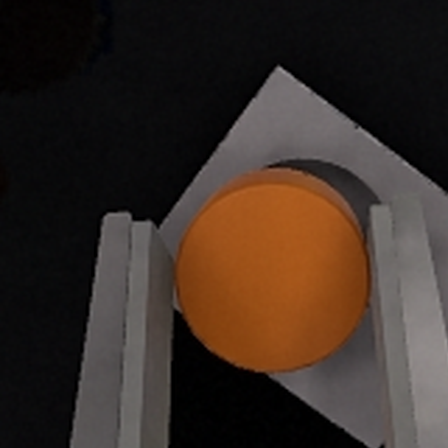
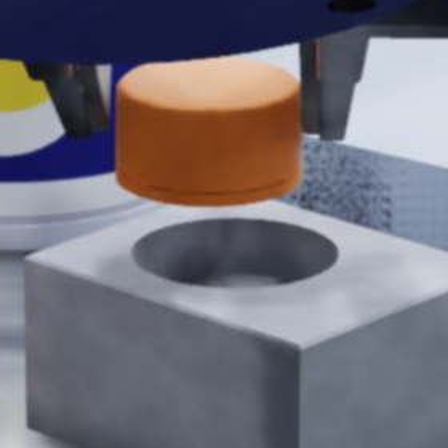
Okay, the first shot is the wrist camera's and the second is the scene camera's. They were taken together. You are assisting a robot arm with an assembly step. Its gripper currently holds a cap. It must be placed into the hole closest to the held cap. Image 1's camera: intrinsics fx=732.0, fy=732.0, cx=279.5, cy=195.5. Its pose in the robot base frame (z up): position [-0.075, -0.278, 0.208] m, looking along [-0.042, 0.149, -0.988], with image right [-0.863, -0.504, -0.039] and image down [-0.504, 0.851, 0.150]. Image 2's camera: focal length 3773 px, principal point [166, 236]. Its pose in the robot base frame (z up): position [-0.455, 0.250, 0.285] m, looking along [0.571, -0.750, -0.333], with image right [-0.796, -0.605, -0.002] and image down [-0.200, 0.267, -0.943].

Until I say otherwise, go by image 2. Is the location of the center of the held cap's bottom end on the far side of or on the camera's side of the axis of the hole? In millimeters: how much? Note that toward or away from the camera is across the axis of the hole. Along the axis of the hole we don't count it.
Far side, 2.0 mm

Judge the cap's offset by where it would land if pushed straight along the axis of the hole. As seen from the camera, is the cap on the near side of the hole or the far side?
far
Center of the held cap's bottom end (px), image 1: [276, 255]
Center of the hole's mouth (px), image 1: [303, 248]
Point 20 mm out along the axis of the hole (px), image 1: [302, 273]
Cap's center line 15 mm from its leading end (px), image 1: [272, 276]
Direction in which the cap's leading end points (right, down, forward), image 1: [0.04, -0.15, 0.99]
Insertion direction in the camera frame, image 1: [0.04, -0.15, 0.99]
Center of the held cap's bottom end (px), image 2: [208, 179]
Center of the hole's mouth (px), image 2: [234, 252]
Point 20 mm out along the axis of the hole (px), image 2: [235, 142]
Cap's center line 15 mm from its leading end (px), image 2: [209, 96]
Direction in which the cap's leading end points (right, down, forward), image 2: [0.00, 0.94, 0.33]
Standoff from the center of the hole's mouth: 12.8 mm
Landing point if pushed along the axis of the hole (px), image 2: [208, 248]
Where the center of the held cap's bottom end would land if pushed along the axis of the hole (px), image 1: [279, 240]
